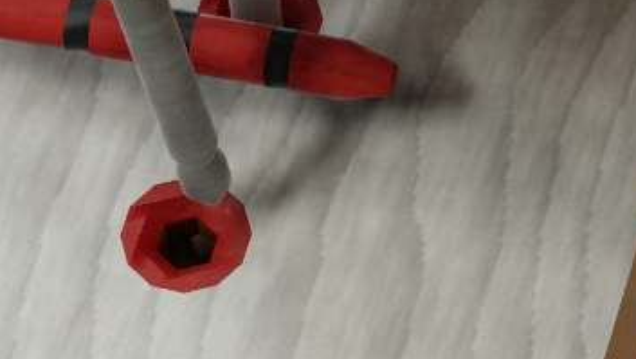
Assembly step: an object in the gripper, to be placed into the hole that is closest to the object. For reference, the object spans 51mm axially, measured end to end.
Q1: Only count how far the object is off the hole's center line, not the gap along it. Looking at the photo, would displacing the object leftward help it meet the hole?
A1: Yes

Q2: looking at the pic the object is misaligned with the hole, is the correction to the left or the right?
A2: to the left

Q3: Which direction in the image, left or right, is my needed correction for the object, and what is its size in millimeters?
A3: Left, 2.6 mm

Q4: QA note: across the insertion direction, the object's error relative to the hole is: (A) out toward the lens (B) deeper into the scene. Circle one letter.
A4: B

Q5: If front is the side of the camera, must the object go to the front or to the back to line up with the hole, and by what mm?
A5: To the front, 1.0 mm.

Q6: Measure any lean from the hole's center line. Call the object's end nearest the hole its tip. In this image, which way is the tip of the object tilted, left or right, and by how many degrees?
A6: Right, 6 degrees

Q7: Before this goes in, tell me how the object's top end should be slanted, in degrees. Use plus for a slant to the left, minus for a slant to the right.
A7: -6°

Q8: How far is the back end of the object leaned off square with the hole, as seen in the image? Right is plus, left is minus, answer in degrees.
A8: -6°

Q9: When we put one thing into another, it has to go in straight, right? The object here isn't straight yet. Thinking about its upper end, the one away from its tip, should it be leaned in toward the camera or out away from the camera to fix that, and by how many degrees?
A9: In toward the camera, 5 degrees.

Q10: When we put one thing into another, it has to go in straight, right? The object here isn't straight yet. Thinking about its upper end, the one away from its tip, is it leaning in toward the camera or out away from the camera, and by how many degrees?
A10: Out away from the camera, 5 degrees.

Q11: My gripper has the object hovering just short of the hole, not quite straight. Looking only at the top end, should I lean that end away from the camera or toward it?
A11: Toward the camera.
